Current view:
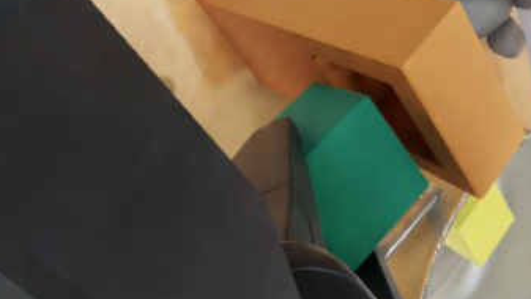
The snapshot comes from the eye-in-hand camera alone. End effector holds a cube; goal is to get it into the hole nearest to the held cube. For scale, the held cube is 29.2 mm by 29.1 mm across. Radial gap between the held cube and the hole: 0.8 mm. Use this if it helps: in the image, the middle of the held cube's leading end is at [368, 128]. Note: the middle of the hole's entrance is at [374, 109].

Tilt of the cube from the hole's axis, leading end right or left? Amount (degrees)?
Right, 4°
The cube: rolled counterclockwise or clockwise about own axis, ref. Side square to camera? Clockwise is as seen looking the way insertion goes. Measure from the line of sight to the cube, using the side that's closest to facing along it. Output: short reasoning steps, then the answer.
Across its leading end, its midline runs from [338, 86] to [397, 169]
Square to the camera, that would run from [329, 88] to [410, 171]
So it's rolled about 30° clockwise
So: Clockwise
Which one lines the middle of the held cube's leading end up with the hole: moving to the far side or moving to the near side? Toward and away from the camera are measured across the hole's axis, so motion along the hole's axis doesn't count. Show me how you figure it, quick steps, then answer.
Leading end at [368, 128], hole at [374, 109]
Gap along the axis ≈ 3.0 mm
Pushed straight in, it lands at [375, 120]
Its miss has a component of 7.6 px to the far side
Scale that way ≈ 1.12 px/mm
Offset = 7.6 / 1.12 = 6.8 mm
So: Near side
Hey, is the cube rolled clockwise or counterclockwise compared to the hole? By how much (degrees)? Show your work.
Across its leading end, its midline runs from [338, 86] to [397, 169]
Matched to the hole, that would run from [346, 89] to [389, 165]
So it's rolled about 13° counterclockwise
So: Counterclockwise, 13°
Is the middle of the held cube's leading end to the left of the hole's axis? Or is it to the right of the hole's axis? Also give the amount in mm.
Right, 2.1 mm
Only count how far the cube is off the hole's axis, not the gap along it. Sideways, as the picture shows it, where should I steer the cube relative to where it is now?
Further left
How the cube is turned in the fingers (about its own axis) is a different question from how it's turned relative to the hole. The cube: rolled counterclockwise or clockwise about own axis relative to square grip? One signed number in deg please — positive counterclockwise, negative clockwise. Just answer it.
10
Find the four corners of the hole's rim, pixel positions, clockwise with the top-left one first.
[311, 54], [390, 84], [443, 168], [361, 127]
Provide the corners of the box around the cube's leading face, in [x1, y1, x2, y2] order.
[314, 80, 431, 184]
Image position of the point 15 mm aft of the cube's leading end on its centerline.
[329, 169]
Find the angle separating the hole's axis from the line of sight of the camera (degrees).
73°
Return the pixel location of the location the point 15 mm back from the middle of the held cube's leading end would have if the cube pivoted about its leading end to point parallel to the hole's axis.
[332, 172]
